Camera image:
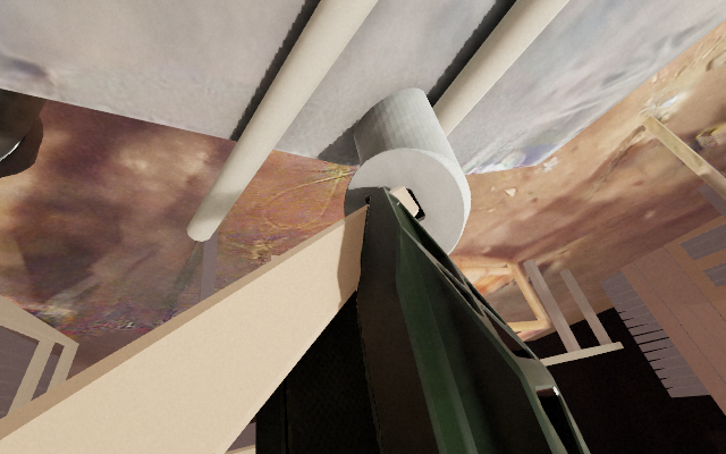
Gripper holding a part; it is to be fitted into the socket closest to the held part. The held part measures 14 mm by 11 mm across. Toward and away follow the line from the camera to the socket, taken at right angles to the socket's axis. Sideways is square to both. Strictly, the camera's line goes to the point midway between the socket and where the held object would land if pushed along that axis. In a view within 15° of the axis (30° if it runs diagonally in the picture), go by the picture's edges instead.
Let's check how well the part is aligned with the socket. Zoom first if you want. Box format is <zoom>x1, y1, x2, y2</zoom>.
<zoom>320, 140, 460, 280</zoom>
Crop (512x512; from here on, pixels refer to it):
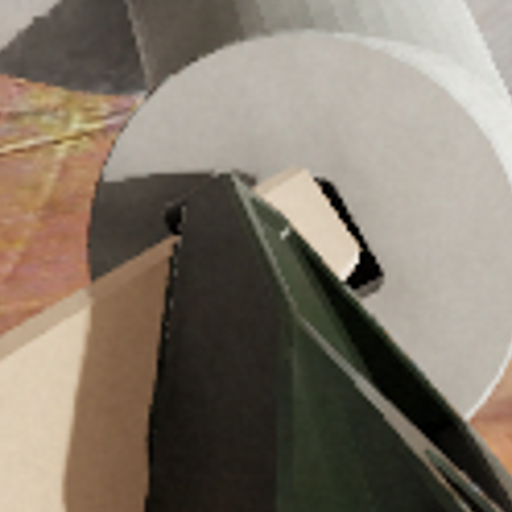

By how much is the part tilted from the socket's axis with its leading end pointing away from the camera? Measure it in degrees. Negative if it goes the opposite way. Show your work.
Leading end at (273, 248)
50 mm back along its center line: (49, 436)
If it were straight, that would be at (12, 386)
The difference has a component of 6.5 px towards the camera
At about 15.49 px/mm, that's 6.5 / 15.49 = 0.4 mm
Its rear end leans asin(0.4 / 50) = 0° that way
Final answer: 0

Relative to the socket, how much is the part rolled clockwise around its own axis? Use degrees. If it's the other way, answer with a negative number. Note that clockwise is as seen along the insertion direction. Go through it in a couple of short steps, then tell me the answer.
Across its leading end, its midline runs from (241, 201) to (306, 296)
Matched to the socket, that would run from (244, 199) to (302, 297)
So it's rolled about 4° counterclockwise
Final answer: -4

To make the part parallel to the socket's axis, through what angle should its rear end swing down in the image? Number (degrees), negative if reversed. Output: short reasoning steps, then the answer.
Leading end at (273, 248)
50 mm back along its center line: (49, 436)
If it were straight, that would be at (12, 386)
The difference has a component of 61.9 px down in the image
At about 18.47 px/mm, that's 61.9 / 18.47 = 3.4 mm
Its rear end leans asin(3.4 / 50) = 4° that way, so its leading end points up in the image
Final answer: -4

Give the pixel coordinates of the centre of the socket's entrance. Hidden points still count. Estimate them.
(290, 265)

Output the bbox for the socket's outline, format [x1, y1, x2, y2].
[196, 171, 390, 354]

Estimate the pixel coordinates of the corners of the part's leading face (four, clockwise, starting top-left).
(185, 240), (299, 160), (366, 257), (248, 332)

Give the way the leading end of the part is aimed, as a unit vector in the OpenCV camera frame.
[0.34, -0.26, 0.90]
